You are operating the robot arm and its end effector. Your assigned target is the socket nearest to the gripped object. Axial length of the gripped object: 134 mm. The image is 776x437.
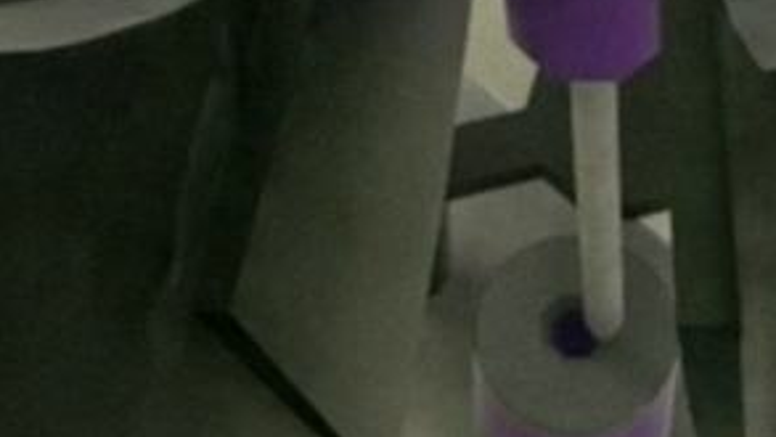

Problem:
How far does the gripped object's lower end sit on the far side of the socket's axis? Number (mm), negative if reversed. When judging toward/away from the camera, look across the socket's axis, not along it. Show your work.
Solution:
Lower end at (604, 331), socket at (577, 327)
Gap along the axis ≈ 2.4 mm
Pushed straight in, it lands at (603, 340)
Its miss has a component of 10.8 px closer to the camera
Scale that way ≈ 7.17 px/mm
Offset = 10.8 / 7.17 = 1.5 mm
Final answer: -1.5
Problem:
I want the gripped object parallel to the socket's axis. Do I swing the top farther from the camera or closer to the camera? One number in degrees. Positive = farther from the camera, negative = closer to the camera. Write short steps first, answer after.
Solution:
If it were straight, the gripped object would be seen about 28° from end-on
It's seen about 26° from end-on
Its top leans 28 - 26 = 2° closer to the camera, so its lower end points farther from the camera
Final answer: 2
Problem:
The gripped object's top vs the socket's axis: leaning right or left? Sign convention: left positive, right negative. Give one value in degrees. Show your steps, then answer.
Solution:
Lower end at (604, 331)
50 mm back along its center line: (594, 122)
If it were straight, that would be at (619, 106)
The difference has a component of 23.7 px left
At about 8.7 px/mm, that's 23.7 / 8.7 = 2.7 mm
Its top leans asin(2.7 / 50) = 3° that way, so its lower end points right
Final answer: 3
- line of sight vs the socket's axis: 28 deg
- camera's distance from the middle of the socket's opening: 24.6 cm
